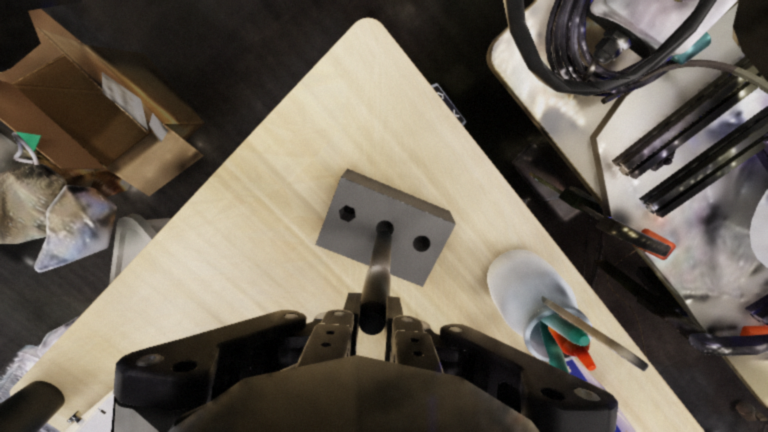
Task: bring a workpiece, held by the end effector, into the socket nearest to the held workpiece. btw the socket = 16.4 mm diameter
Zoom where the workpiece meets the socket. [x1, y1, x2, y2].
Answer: [320, 190, 420, 290]
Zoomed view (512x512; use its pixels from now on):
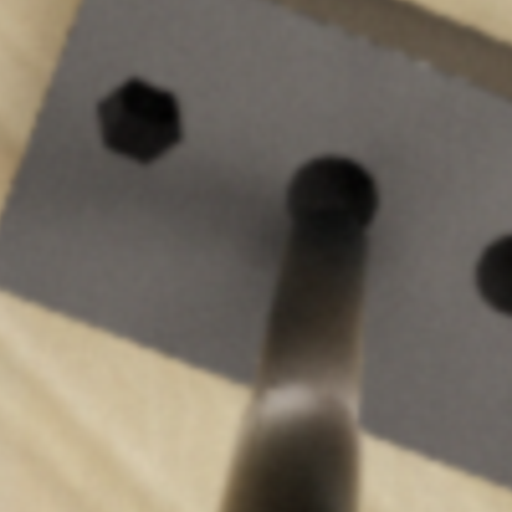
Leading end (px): (326, 246)
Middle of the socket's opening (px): (332, 199)
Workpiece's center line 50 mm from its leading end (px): (311, 355)
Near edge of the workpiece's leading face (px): (331, 206)
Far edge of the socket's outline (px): (327, 241)
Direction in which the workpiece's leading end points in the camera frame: [0.04, -0.25, 0.97]
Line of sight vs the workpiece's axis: 19 degrees
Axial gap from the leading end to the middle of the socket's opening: 5 mm
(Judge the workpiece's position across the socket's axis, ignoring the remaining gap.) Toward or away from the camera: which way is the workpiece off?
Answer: Away from the camera
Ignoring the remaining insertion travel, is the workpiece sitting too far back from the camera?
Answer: Yes.
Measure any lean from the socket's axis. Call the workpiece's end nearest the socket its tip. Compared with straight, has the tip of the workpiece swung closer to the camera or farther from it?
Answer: farther
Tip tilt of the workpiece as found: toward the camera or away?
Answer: As found, the tip is tilted 4° away from the camera.
